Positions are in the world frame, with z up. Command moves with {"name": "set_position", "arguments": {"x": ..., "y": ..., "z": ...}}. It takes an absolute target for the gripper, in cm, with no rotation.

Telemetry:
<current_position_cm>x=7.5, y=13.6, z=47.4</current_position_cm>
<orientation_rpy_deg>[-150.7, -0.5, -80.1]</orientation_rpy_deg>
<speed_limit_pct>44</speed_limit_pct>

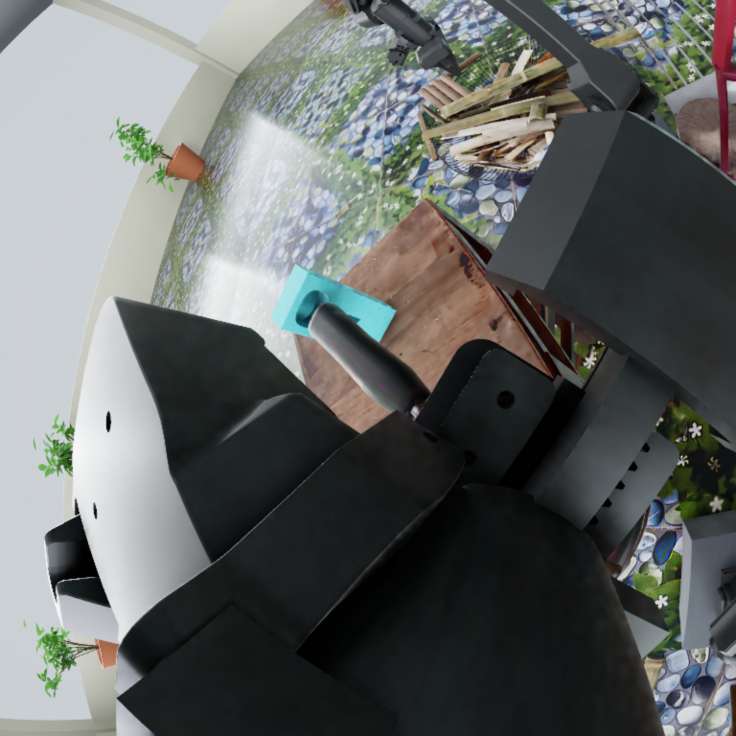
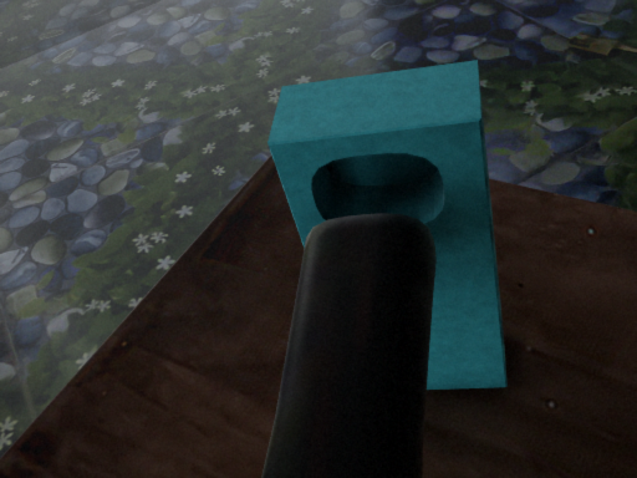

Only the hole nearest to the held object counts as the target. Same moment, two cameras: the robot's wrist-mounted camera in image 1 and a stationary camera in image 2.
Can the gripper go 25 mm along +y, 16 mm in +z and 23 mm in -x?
{"name": "set_position", "arguments": {"x": 5.2, "y": 16.1, "z": 49.0}}
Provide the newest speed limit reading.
44%
